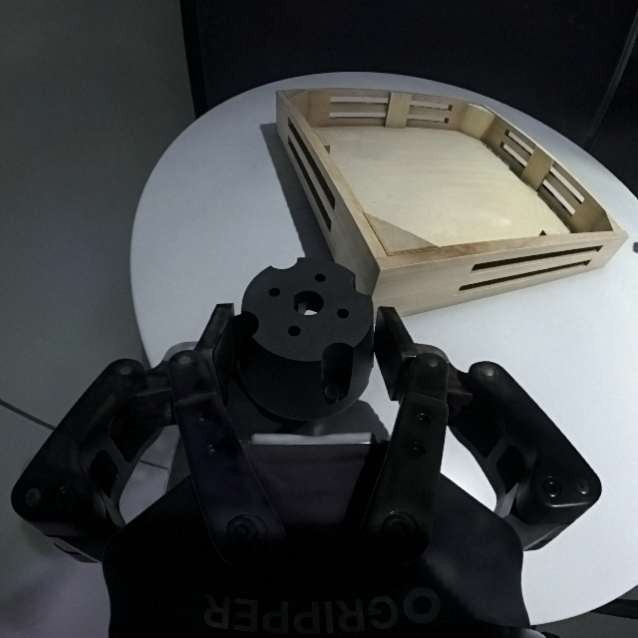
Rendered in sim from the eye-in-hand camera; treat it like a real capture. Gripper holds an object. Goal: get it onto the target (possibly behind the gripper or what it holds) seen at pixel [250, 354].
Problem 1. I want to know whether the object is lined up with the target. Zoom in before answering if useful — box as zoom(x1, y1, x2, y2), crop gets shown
zoom(170, 160, 510, 500)
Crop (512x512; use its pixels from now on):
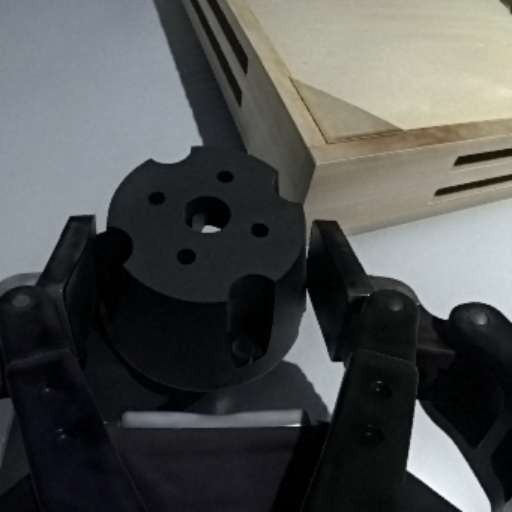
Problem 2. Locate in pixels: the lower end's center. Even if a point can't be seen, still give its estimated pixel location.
[203, 292]
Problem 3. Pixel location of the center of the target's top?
[120, 291]
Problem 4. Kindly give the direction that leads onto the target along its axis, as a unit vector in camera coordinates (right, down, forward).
[-0.05, 0.53, 0.85]
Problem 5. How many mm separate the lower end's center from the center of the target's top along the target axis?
3.0 mm
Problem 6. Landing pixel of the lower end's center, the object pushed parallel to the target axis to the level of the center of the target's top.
[203, 296]
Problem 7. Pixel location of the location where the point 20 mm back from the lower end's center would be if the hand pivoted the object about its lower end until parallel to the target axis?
[204, 259]
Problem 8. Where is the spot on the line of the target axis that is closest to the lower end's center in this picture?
[119, 287]
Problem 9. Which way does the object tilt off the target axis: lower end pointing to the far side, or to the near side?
near side
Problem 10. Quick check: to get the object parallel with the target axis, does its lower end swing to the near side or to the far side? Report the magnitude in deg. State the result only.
4° to the far side
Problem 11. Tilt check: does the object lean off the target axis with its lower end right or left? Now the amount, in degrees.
1° left
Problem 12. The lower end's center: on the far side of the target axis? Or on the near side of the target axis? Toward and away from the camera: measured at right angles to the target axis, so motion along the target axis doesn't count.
near side
